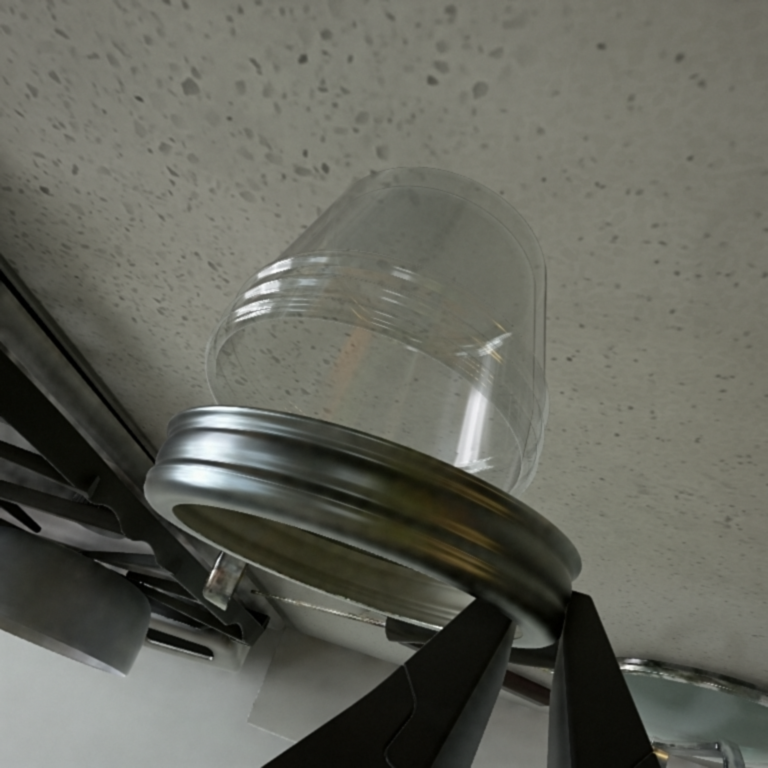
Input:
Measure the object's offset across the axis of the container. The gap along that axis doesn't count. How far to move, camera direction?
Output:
5 mm away from the camera.

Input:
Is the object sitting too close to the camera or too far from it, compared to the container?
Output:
Too close

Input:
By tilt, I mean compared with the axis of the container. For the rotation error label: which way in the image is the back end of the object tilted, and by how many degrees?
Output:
Right, 2°

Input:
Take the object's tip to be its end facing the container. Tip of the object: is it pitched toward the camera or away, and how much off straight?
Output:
Toward, 9°

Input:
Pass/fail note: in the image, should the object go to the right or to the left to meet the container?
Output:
To the left
